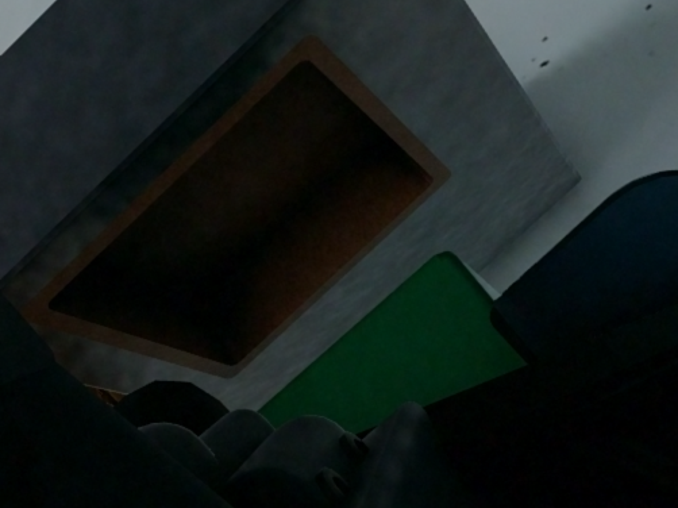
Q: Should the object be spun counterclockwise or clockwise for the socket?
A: Counterclockwise
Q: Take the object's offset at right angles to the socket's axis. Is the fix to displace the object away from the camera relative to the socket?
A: No
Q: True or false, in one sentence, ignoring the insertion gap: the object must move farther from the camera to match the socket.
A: False, it must not move farther from the camera.
